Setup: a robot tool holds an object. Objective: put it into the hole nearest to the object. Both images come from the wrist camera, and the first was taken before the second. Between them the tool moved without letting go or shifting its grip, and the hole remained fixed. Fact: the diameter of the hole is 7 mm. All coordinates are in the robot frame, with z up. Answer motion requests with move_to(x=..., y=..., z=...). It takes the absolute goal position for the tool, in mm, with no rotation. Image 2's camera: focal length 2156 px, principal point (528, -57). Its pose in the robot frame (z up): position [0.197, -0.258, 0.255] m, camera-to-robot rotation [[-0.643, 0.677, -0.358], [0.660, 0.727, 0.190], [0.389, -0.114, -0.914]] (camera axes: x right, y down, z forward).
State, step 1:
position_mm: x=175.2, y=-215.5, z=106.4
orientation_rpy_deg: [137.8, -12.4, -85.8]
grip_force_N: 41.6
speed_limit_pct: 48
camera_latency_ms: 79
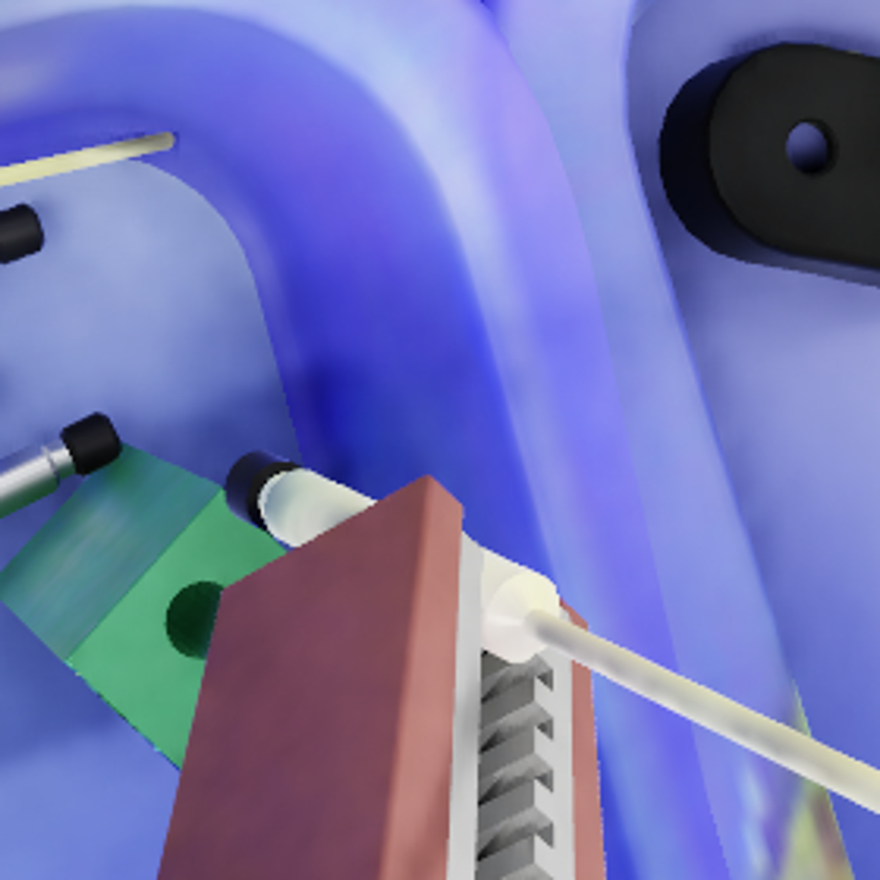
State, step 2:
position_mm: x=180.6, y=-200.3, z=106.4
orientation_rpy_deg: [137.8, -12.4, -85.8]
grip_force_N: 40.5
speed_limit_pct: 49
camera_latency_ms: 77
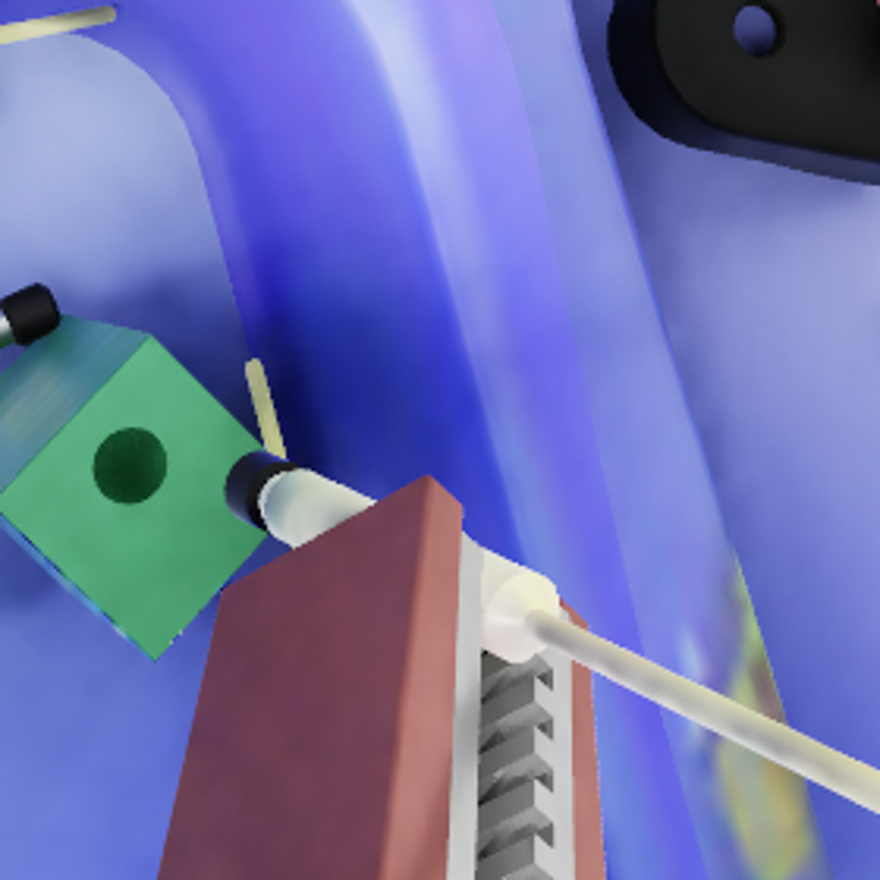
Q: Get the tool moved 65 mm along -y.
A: move_to(x=180.6, y=-265.3, z=106.4)
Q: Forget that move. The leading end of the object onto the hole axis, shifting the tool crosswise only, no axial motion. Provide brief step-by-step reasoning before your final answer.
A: Now at x=180.6, y=-200.3, z=106.4
Move by x=3.9, y=-2.6, z=0.0
x: 180.6 + 3.9 = 184.5
y: -200.3 - 2.6 = -202.9
z: 106.4 + 0.0 = 106.4
Answer: move_to(x=184.5, y=-202.9, z=106.4)
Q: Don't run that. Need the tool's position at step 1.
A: x=175.2, y=-215.5, z=106.4
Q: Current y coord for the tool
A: -200.3 mm
